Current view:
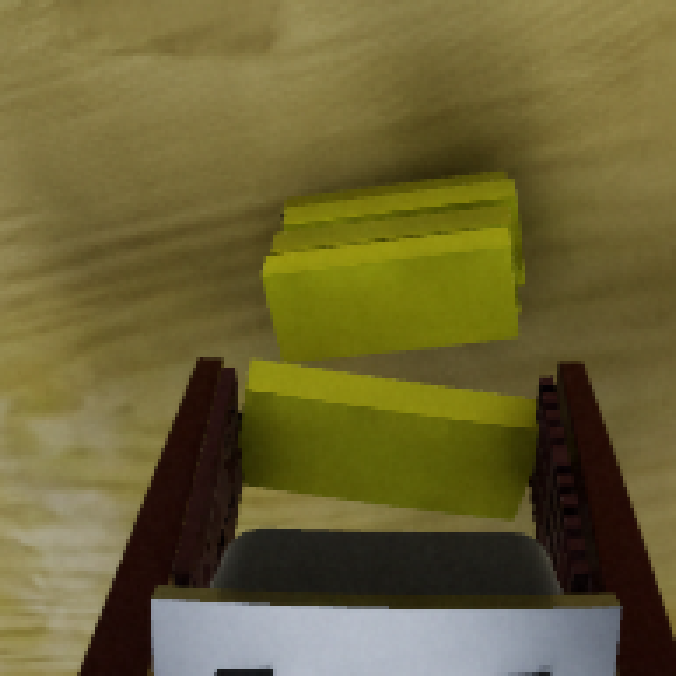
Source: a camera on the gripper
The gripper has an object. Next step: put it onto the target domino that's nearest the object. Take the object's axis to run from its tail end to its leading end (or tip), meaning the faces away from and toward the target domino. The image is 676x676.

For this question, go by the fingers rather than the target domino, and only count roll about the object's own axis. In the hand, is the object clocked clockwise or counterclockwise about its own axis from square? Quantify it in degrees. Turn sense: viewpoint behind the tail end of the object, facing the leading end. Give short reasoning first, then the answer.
Across its leading end, its midline runs from (244, 407) to (527, 446)
Square in the fingers, that would run from (244, 424) to (531, 428)
So it's rolled about 9° clockwise
Answer: clockwise, 9°
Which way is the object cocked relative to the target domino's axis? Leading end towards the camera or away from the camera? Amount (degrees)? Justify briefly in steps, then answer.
Leading end at (387, 427)
10 mm back along its center line: (386, 472)
If it were straight, that would be at (386, 470)
The difference has a component of 2.0 px away from the camera
At about 4.94 px/mm, that's 2.0 / 4.94 = 0.4 mm
Its tail end leans asin(0.4 / 10) = 2° that way, so its leading end points towards the camera
Answer: towards, 2°
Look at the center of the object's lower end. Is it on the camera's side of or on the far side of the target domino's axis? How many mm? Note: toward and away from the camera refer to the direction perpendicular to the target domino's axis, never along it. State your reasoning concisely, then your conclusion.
Leading end at (387, 427), target domino at (392, 307)
Gap along the axis ≈ 33.7 mm
Pushed straight on, it lands at (391, 309)
Its miss has a component of 2.0 px away from the camera
Scale that way ≈ 4.58 px/mm
Offset = 2.0 / 4.58 = 0.4 mm
Answer: far side, 0.4 mm
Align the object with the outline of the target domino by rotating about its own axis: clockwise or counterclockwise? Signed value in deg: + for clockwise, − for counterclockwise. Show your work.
Across its leading end, its midline runs from (244, 407) to (527, 446)
Matched to the target domino, that would run from (247, 440) to (531, 412)
So it's rolled about 18° clockwise
Answer: -18
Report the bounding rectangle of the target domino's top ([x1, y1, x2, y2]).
[259, 244, 520, 365]
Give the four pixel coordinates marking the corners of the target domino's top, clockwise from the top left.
(259, 274), (511, 244), (520, 339), (281, 365)
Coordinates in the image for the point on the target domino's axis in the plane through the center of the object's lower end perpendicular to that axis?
(389, 425)
